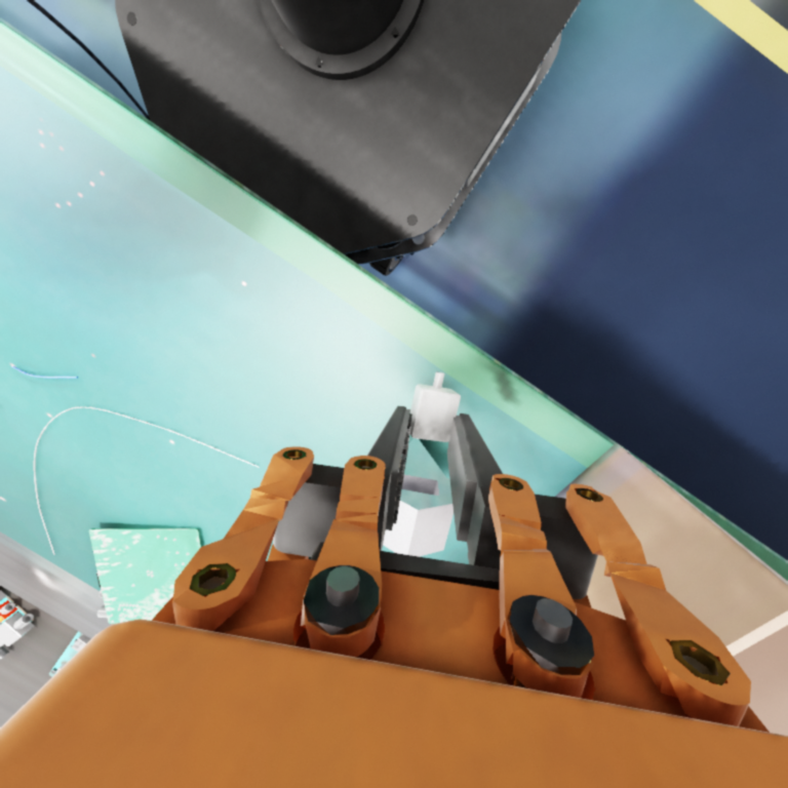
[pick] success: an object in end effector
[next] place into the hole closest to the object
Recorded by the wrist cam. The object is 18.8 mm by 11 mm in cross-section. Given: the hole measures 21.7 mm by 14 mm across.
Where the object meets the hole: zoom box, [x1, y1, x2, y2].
[300, 320, 510, 530]
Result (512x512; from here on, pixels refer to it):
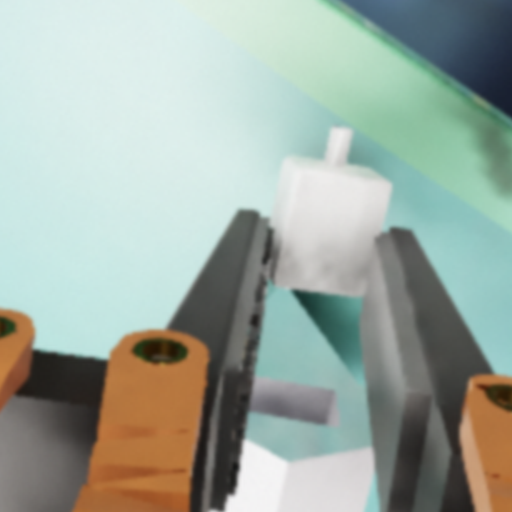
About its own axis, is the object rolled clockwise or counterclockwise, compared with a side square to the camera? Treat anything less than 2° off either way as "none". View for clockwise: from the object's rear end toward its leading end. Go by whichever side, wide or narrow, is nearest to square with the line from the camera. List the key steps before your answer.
Across its leading end, its midline runs from [264, 277] to [356, 289]
Square to the camera, that would run from [263, 271] to [359, 295]
So it's rolled about 20° counterclockwise
Final answer: Counterclockwise
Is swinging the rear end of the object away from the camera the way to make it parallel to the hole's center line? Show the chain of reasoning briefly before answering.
Leading end at [311, 283]
30 mm back along its center line: [346, 131]
If it were straight, that would be at [344, 133]
The difference has a component of 3.1 px away from the camera
At about 1.19 px/mm, that's 3.1 / 1.19 = 2.6 mm
Its rear end leans asin(2.6 / 30) = 5° that way, so its leading end points toward the camera
Final answer: No
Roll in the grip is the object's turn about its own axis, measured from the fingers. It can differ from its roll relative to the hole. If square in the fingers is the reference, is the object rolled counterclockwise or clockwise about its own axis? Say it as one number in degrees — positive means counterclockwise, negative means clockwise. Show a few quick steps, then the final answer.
Across its leading end, its midline runs from [264, 277] to [356, 289]
Square in the fingers, that would run from [263, 272] to [359, 294]
So it's rolled about 16° counterclockwise
Final answer: 16
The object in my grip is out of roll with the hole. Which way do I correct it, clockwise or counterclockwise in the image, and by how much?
Clockwise, by 13°.
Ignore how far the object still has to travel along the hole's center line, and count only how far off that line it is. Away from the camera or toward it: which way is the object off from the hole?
toward
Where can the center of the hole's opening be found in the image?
[286, 399]
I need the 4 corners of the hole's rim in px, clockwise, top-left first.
[235, 372], [335, 390], [340, 428], [232, 408]
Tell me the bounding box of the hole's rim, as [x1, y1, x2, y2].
[232, 372, 340, 428]
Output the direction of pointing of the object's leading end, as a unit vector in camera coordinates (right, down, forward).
[-0.20, 0.96, 0.22]
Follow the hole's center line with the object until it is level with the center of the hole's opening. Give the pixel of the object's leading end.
[283, 406]
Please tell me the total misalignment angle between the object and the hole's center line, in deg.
5°
